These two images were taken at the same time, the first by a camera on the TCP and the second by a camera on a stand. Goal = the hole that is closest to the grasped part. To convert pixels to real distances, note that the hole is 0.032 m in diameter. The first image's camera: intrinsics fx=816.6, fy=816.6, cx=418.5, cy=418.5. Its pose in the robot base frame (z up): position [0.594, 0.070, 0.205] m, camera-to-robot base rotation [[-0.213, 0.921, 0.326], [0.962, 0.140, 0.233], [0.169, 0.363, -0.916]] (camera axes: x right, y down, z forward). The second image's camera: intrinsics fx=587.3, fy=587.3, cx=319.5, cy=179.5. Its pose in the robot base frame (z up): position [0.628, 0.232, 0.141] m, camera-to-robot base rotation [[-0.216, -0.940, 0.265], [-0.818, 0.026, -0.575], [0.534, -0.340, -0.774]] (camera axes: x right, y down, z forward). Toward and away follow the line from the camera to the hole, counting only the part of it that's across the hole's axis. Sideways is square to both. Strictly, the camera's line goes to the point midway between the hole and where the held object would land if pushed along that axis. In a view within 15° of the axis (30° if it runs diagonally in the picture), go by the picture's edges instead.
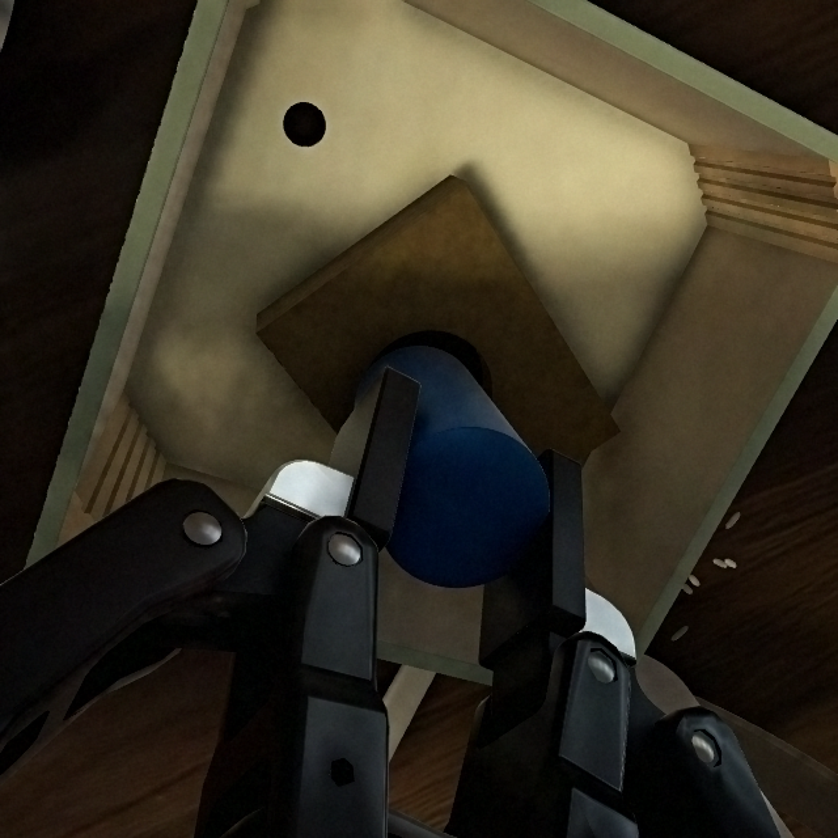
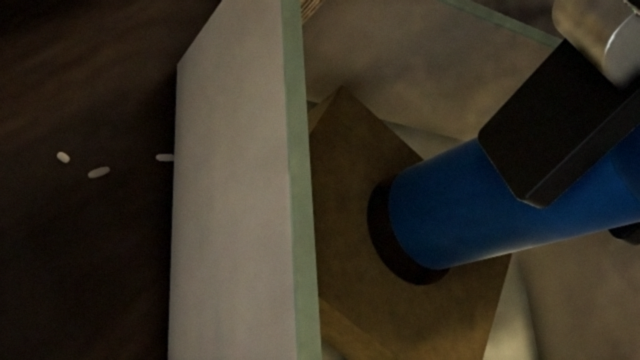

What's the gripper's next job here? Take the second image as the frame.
Tilt the grasped part's rear end 3° up in the image, pivoting on its leading end. Move the grasped part 1.3 mm down in the image and 3.3 mm closer to the camera. Then guide it straight in.
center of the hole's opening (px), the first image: (427, 395)
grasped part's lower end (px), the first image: (416, 406)
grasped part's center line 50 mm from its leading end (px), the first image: (455, 489)
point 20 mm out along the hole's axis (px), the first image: (444, 426)
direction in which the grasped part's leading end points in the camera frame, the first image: [-0.14, -0.31, 0.94]
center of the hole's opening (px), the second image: (413, 228)
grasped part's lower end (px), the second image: (428, 216)
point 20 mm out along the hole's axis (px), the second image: (465, 206)
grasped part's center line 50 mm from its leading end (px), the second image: (596, 159)
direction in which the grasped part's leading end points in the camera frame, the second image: [-0.58, 0.29, 0.76]
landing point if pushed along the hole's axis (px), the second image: (419, 220)
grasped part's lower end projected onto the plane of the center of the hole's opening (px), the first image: (414, 400)
